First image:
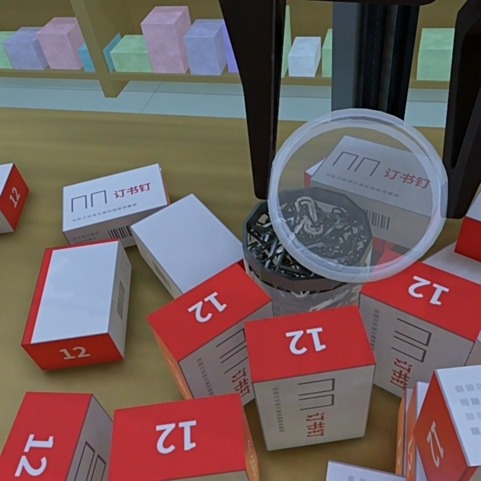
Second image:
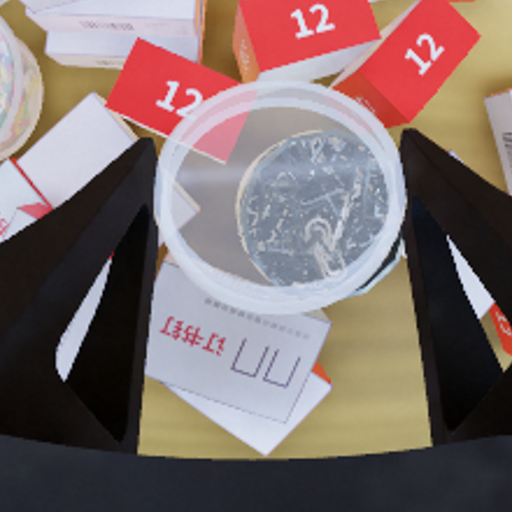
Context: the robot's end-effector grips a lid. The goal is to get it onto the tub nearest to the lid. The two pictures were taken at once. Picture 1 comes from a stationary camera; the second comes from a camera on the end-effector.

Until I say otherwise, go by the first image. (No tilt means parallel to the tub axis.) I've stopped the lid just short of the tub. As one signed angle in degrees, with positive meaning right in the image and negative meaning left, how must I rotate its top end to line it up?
-4°
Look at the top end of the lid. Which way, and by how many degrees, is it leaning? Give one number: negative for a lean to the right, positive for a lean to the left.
-4°
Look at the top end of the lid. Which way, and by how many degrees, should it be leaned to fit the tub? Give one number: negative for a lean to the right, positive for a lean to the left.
+4°
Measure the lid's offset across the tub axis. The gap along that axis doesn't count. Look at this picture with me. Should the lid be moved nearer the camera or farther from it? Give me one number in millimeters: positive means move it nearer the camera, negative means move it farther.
-8.8 mm
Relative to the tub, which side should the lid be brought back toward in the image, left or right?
Left
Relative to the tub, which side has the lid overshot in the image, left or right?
Right
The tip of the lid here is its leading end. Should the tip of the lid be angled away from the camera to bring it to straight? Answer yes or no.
no
